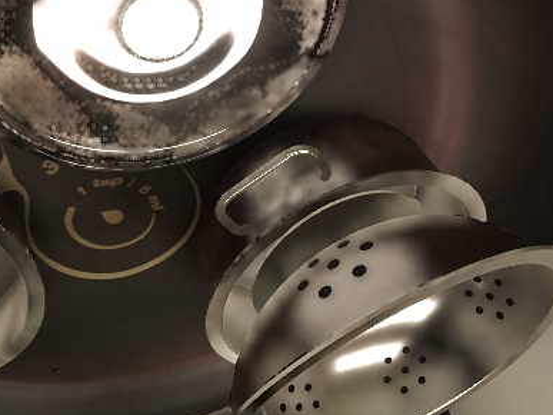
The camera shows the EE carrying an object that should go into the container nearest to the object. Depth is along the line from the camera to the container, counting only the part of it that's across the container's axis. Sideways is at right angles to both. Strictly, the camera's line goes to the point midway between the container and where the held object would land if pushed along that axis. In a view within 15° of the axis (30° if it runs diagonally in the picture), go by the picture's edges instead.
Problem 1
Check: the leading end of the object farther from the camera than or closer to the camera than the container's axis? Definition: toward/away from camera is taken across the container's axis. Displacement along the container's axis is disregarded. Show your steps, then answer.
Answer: Leading end at (344, 267), container at (356, 293)
Gap along the axis ≈ 1.1 mm
Pushed straight in, it lands at (342, 264)
Its miss has a component of 31.9 px closer to the camera
Scale that way ≈ 1.61 px/mm
Offset = 31.9 / 1.61 = 19.8 mm
=> closer
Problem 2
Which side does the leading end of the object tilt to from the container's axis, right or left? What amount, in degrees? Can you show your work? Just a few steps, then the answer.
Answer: Leading end at (344, 267)
30 mm back along its center line: (392, 356)
If it were straight, that would be at (389, 358)
The difference has a component of 4.4 px right
At about 3.89 px/mm, that's 4.4 / 3.89 = 1.1 mm
Its back end leans asin(1.1 / 30) = 2° that way, so its leading end points left
=> left, 2°
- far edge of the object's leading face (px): (363, 306)
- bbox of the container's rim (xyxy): [221, 186, 473, 364]
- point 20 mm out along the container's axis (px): (382, 345)
